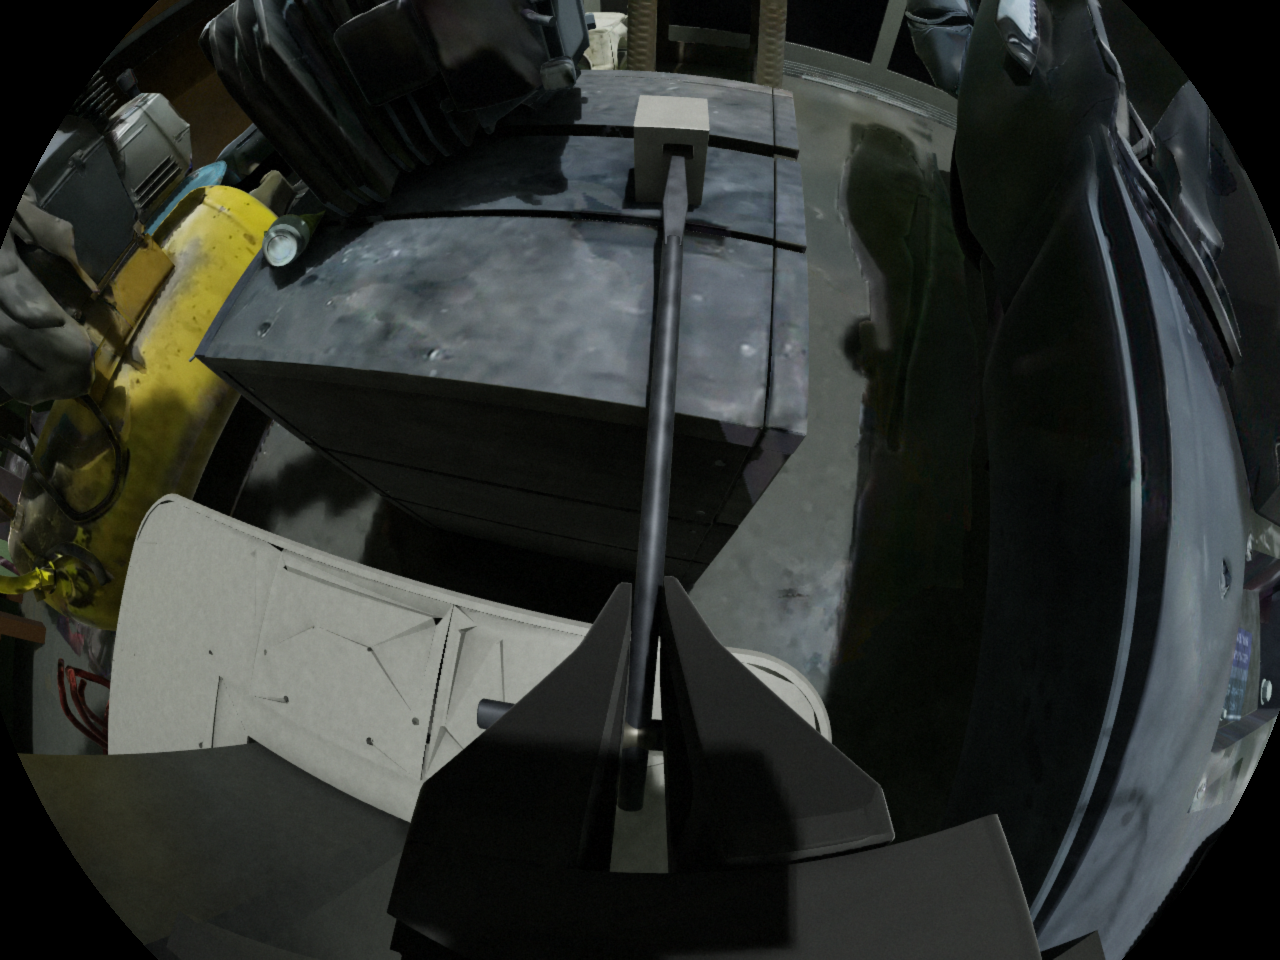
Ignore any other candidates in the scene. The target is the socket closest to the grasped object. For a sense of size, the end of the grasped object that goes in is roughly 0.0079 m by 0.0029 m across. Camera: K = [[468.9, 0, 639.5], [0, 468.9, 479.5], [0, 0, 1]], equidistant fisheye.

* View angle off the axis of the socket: 29°
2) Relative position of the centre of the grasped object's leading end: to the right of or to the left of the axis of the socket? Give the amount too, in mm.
Right, 0.1 mm
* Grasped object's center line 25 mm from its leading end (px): (675, 196)
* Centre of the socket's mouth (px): (677, 151)
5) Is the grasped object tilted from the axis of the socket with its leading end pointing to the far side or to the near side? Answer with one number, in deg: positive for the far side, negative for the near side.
-7
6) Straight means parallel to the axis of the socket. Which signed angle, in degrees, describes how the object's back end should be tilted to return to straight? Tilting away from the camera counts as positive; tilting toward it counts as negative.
-7°
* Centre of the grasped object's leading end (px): (677, 156)
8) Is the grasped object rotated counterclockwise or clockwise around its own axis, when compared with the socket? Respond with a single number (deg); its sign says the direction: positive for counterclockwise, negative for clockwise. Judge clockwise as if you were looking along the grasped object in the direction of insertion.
-1
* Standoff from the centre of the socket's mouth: 0.5 mm
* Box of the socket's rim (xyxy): [661, 143, 694, 160]
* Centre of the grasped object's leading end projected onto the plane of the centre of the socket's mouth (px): (678, 156)
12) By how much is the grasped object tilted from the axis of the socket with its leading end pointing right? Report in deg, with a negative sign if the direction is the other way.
0
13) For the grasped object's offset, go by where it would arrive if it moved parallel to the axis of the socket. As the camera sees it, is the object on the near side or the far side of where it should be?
the far side
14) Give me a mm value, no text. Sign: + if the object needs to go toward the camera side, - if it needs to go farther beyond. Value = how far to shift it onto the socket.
2.2
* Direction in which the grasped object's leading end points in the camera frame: [0.08, -0.97, 0.23]
